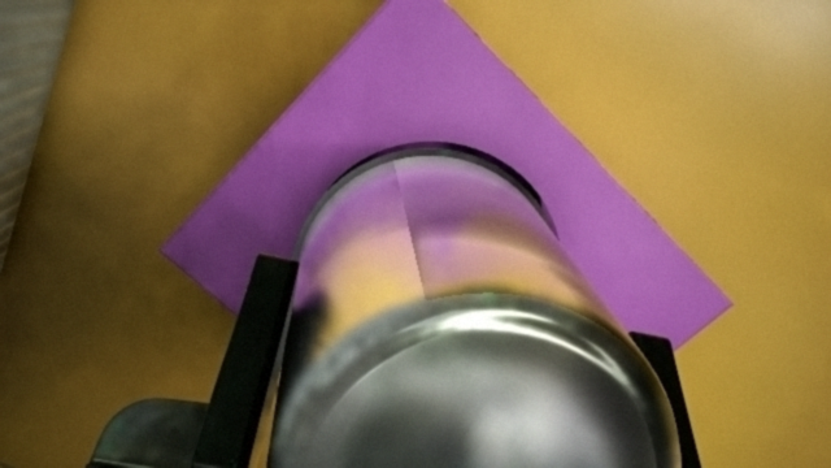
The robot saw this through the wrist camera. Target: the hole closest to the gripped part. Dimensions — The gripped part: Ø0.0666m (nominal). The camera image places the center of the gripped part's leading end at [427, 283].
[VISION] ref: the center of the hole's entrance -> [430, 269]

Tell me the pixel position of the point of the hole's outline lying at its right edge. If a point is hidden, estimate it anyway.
[560, 274]
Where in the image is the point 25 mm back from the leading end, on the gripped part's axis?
[435, 317]
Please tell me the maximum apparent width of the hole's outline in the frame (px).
259
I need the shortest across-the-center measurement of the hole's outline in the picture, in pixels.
240
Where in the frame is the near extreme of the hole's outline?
[435, 141]
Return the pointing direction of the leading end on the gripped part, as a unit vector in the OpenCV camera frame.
[-0.05, -0.22, 0.97]
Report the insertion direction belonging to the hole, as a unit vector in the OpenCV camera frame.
[0.03, -0.32, 0.95]
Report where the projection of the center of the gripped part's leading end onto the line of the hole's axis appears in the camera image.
[430, 285]
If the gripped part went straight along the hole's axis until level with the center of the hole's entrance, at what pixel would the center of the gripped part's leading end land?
[427, 267]
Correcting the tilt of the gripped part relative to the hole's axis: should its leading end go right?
yes
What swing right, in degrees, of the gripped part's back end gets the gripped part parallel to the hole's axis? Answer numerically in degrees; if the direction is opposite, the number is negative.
-5
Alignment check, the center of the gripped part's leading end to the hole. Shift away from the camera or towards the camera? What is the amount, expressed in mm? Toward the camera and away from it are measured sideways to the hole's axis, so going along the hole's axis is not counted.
0.4 mm away
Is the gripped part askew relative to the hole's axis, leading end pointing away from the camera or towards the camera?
away
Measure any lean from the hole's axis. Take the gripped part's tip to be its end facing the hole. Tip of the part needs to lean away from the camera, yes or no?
No
